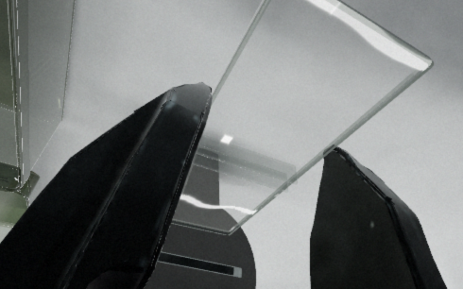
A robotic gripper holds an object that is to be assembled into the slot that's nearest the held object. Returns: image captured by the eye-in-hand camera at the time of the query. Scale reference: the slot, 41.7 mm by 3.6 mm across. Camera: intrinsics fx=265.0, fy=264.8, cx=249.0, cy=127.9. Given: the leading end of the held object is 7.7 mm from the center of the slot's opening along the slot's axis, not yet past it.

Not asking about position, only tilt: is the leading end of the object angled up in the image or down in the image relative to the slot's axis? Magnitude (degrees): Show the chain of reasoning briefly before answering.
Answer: Leading end at (189, 225)
50 mm back along its center line: (237, 170)
If it were straight, that would be at (240, 165)
The difference has a component of 5.9 px down in the image
At about 2.31 px/mm, that's 5.9 / 2.31 = 2.6 mm
Its tail end leans asin(2.6 / 50) = 3° that way, so its leading end points up in the image
Final answer: up, 3°
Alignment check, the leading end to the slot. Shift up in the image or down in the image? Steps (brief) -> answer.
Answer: Leading end at (189, 225), slot at (192, 263)
Gap along the axis ≈ 7.7 mm
Pushed straight in, it lands at (184, 232)
Its miss has a component of 28.4 px up in the image
Scale that way ≈ 2.21 px/mm
Offset = 28.4 / 2.21 = 12.9 mm
Final answer: down
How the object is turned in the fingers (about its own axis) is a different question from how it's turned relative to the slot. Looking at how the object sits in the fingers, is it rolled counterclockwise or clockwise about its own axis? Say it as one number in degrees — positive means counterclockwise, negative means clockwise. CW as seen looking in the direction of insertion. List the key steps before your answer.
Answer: Across its leading end, its midline runs from (146, 216) to (228, 234)
Square in the fingers, that would run from (148, 210) to (227, 239)
So it's rolled about 8° counterclockwise
Final answer: +8
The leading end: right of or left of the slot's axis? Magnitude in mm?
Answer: left, 6.5 mm
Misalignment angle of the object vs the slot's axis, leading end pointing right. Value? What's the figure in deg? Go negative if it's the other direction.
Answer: +1
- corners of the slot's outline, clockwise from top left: (147, 249), (234, 267), (233, 275), (145, 258)
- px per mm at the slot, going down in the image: 2.4
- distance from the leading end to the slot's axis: 14.4 mm
